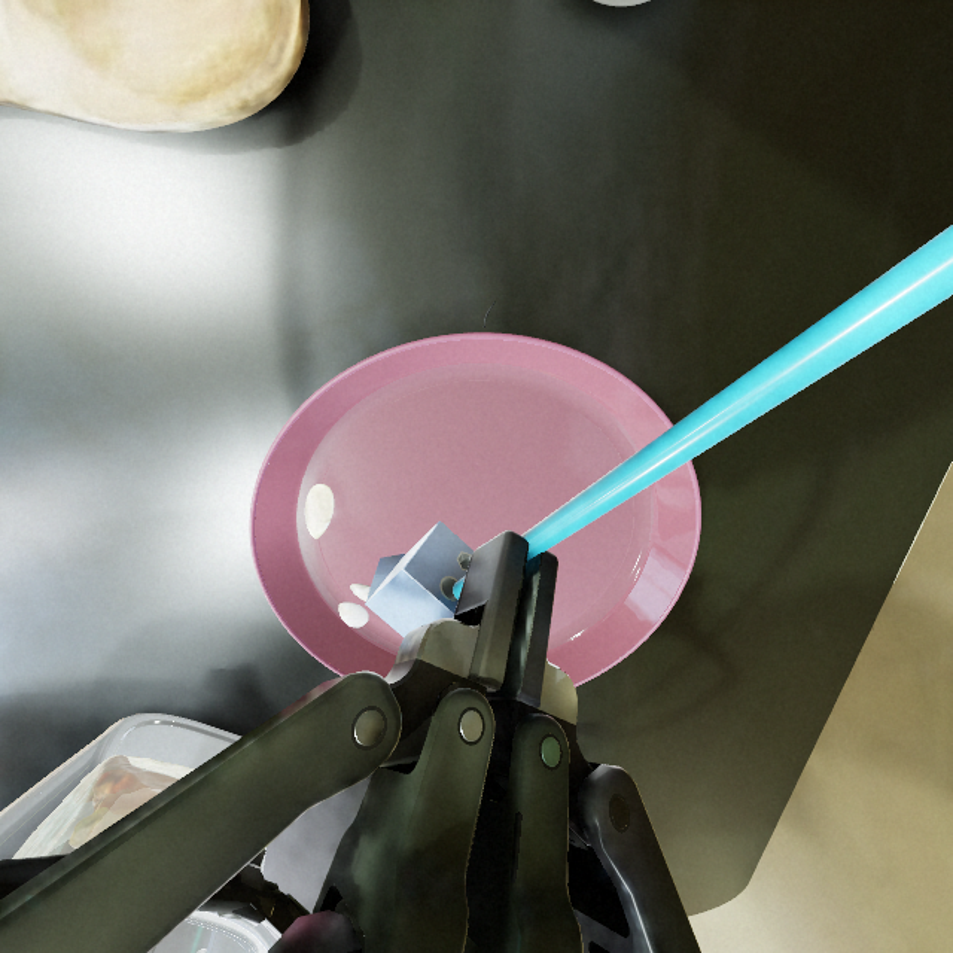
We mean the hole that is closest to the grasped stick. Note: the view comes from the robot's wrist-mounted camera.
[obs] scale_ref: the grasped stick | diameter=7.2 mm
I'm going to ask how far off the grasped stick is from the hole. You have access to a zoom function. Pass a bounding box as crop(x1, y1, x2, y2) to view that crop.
crop(380, 510, 530, 660)
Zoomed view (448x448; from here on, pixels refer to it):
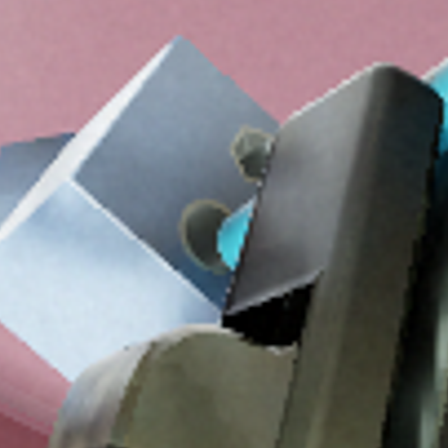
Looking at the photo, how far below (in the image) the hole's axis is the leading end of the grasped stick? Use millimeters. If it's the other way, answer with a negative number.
+3.0
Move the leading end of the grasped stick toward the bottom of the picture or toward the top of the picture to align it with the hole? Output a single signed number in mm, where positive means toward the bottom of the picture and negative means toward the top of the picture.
-3.0
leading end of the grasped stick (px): (240, 246)
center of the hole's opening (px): (212, 235)
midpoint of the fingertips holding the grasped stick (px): (399, 137)
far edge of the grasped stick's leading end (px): (260, 232)
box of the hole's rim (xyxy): [184, 204, 239, 267]
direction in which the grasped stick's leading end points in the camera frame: [-0.53, 0.55, 0.65]
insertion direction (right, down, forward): [-0.57, 0.57, 0.59]
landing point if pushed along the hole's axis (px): (224, 258)
